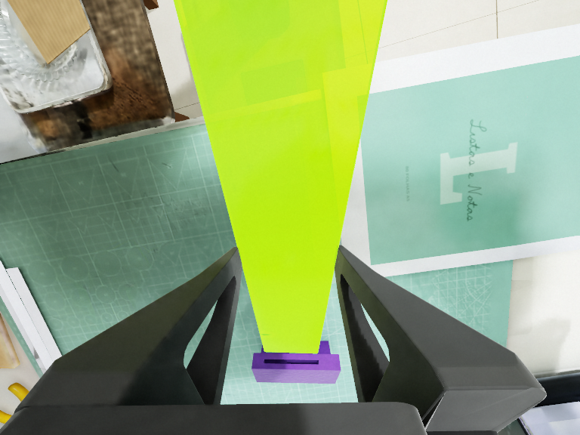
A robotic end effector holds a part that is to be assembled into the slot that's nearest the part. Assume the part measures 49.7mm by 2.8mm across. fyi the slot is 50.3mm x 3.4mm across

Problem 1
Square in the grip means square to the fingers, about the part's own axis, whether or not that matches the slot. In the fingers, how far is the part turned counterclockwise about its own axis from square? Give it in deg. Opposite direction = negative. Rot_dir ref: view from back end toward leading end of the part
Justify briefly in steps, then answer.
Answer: Across its leading end, its midline runs from [264, 350] to [317, 352]
Square in the fingers, that would run from [264, 351] to [317, 350]
So it's rolled about 2° clockwise
So: -2
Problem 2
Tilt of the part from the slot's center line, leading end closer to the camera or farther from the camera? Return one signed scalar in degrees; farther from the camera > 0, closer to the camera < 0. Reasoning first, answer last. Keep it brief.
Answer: Leading end at [291, 351]
50 mm back along its center line: [290, 329]
If it were straight, that would be at [290, 328]
The difference has a component of 0.9 px closer to the camera
At about 1.31 px/mm, that's 0.9 / 1.31 = 0.7 mm
Its back end leans asin(0.7 / 50) = 1° that way, so its leading end points farther from the camera
So: +1
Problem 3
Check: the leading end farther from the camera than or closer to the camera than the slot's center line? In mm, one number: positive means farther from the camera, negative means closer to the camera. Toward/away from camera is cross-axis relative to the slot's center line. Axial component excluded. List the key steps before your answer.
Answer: Leading end at [291, 351], slot at [291, 361]
Gap along the axis ≈ 3.9 mm
Pushed straight in, it lands at [291, 352]
Its miss has a component of 9.0 px farther from the camera
Scale that way ≈ 1.21 px/mm
Offset = 9.0 / 1.21 = 7.4 mm
So: +7.4
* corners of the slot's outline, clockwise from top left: [264, 359], [318, 360], [318, 364], [263, 363]
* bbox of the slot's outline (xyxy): [263, 359, 318, 364]
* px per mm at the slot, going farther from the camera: 1.2
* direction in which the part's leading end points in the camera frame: [0.01, 0.74, 0.67]
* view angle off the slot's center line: 16°
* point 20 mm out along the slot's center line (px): [291, 354]
